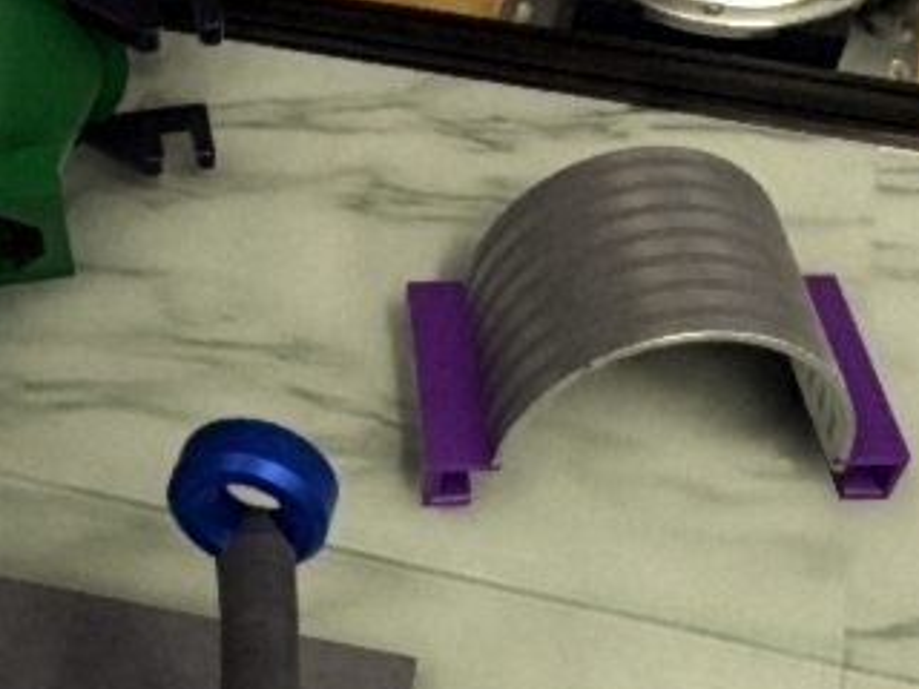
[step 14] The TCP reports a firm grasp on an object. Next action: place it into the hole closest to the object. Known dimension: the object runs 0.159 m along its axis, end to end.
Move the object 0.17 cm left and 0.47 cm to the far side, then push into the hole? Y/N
No. Tilt the object's back end 15 degrees left and 6 degrees to the far side, pivoting on its leading end. Then make that move, and slide it straight in.
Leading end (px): (256, 516)
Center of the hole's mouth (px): (243, 522)
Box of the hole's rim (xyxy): [196, 487, 291, 556]
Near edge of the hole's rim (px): (254, 491)
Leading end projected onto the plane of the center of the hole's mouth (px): (259, 508)
